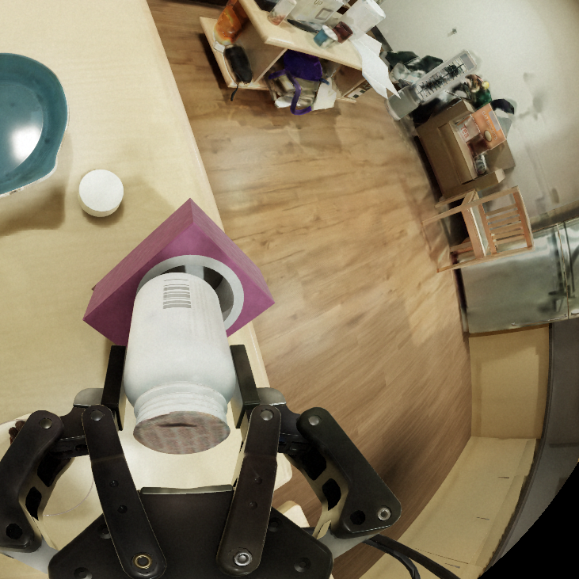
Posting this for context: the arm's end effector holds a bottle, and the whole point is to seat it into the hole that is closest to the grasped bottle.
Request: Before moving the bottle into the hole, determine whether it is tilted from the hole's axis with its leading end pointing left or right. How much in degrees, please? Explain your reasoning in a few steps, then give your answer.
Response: Leading end at (176, 306)
50 mm back along its center line: (178, 368)
If it were straight, that would be at (177, 368)
The difference has a component of 1.7 px right
At about 2.13 px/mm, that's 1.7 / 2.13 = 0.8 mm
Its rear end leans asin(0.8 / 50) = 1° that way, so its leading end points left
Final answer: left, 1 degree

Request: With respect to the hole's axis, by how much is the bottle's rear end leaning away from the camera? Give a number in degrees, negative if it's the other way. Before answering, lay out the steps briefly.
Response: If it were straight, the bottle would be seen about 37° from end-on
It's seen about 37° from end-on
Its rear end leans 37 - 37 = 0°
Final answer: 0

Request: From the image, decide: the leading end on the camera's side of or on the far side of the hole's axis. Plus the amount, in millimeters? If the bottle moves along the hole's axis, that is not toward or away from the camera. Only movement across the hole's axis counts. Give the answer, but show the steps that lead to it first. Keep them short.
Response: Leading end at (176, 306), hole at (190, 303)
Gap along the axis ≈ 2.8 mm
Pushed straight in, it lands at (176, 303)
Its miss has a component of 0.1 px away from the camera
Scale that way ≈ 1.32 px/mm
Offset = 0.1 / 1.32 = 0.1 mm
Final answer: far side, 0.1 mm

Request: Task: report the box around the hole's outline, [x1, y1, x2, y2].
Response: [145, 264, 233, 335]

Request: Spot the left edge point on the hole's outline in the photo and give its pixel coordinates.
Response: (145, 304)

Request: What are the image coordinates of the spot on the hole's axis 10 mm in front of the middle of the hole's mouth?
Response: (190, 313)
